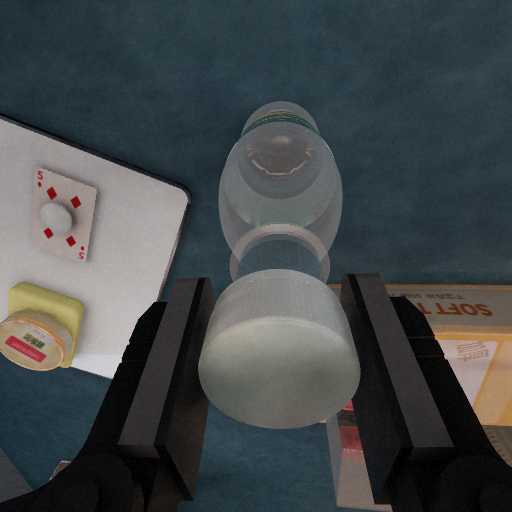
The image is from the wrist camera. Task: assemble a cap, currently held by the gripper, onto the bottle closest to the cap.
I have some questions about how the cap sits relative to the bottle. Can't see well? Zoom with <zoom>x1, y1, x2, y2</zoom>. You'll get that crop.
<zoom>170, 190, 400, 420</zoom>
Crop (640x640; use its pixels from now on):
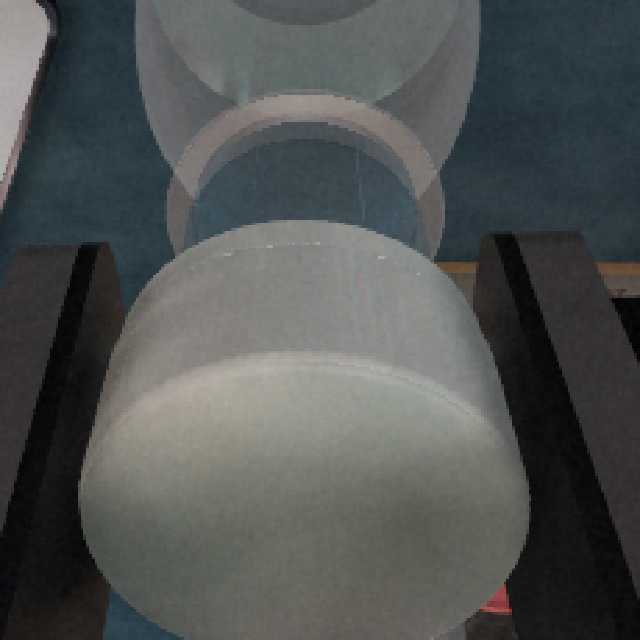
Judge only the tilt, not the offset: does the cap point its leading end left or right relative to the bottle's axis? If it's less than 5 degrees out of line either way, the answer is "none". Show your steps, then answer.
Leading end at [299, 371]
10 mm back along its center line: [301, 461]
If it were straight, that would be at [299, 462]
The difference has a component of 1.7 px right
At about 13.43 px/mm, that's 1.7 / 13.43 = 0.1 mm
Its tail end leans asin(0.1 / 10) = 1° that way, so its leading end points left
Answer: none
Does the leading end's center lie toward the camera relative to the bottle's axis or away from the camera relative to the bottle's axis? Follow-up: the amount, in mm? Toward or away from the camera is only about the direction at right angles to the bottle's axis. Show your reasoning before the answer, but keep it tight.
Leading end at [299, 371], bottle at [304, 316]
Gap along the axis ≈ 11.0 mm
Pushed straight on, it lands at [300, 292]
Its miss has a component of 24.4 px toward the camera
Scale that way ≈ 8.37 px/mm
Offset = 24.4 / 8.37 = 2.9 mm
Answer: toward, 2.9 mm
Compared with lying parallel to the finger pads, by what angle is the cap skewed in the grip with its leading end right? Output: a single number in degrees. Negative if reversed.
1
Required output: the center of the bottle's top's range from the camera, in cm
8.9 cm
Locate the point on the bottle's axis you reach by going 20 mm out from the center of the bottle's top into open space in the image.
[304, 479]
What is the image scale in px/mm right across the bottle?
10.4
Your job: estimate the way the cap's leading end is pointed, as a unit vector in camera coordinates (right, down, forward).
[0.05, -0.50, 0.87]
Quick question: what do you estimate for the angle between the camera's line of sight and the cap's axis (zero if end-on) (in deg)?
42 degrees
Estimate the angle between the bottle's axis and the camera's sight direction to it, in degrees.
38 degrees
